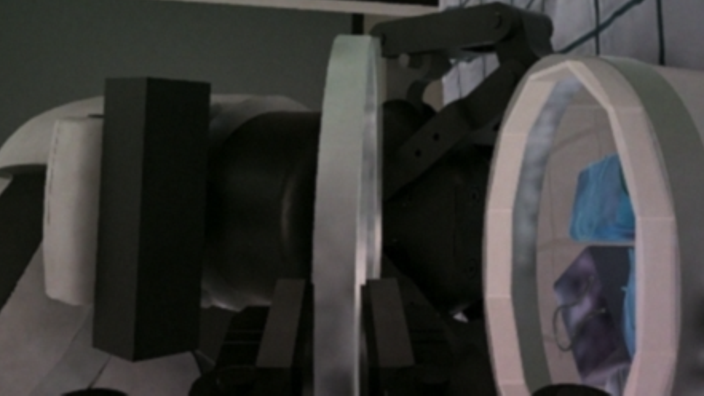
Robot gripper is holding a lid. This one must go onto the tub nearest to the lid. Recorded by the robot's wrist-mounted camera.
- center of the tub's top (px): [545, 261]
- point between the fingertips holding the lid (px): [336, 346]
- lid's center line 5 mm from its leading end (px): [353, 255]
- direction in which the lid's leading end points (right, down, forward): [1.00, 0.02, -0.03]
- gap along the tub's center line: 39.1 mm
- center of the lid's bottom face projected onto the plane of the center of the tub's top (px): [534, 259]
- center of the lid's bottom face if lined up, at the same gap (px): [380, 258]
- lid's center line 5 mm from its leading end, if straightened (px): [353, 255]

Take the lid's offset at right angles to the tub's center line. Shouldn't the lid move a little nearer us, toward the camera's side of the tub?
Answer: Yes

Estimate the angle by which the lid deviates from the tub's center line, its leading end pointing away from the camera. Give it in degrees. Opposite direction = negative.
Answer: -12

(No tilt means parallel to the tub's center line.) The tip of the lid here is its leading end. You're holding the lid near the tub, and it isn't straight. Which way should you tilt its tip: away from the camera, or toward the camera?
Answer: away

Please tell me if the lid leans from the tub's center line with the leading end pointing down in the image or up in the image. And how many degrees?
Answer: 0°
